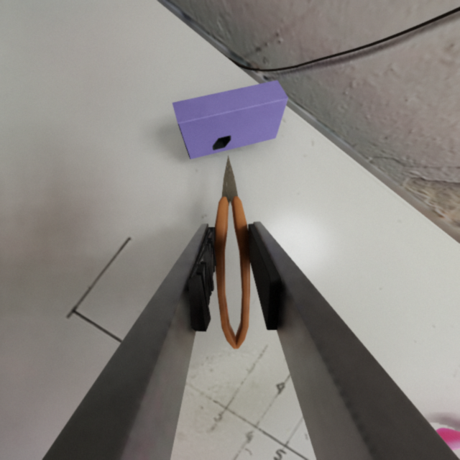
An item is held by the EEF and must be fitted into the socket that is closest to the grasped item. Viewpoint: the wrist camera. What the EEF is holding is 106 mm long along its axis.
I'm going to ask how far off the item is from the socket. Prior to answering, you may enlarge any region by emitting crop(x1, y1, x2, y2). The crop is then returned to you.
crop(180, 100, 280, 200)
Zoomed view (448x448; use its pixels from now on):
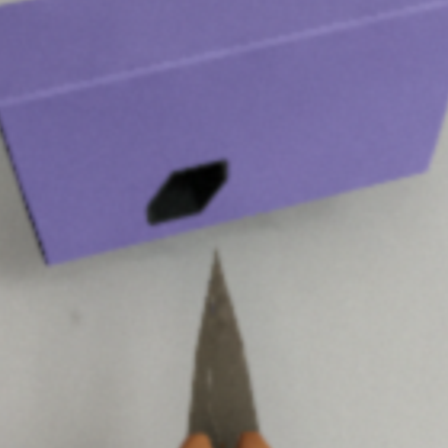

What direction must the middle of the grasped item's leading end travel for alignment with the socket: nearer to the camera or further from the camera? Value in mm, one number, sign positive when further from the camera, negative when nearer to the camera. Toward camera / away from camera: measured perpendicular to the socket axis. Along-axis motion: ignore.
1

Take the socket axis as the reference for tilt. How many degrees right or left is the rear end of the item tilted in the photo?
17° left.

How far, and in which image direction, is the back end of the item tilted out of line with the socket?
17° to the left

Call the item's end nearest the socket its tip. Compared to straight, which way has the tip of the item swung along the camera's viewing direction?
Toward the camera

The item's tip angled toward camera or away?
toward

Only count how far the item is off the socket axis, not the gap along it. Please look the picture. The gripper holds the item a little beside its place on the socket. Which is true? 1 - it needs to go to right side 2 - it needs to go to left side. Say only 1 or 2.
2

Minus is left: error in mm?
1 mm
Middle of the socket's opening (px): [187, 193]
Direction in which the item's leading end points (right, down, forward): [-0.04, -0.99, 0.12]
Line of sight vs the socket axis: 44°
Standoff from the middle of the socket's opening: 12 mm
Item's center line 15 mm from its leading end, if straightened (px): [248, 339]
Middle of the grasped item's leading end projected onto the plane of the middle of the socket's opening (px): [190, 183]
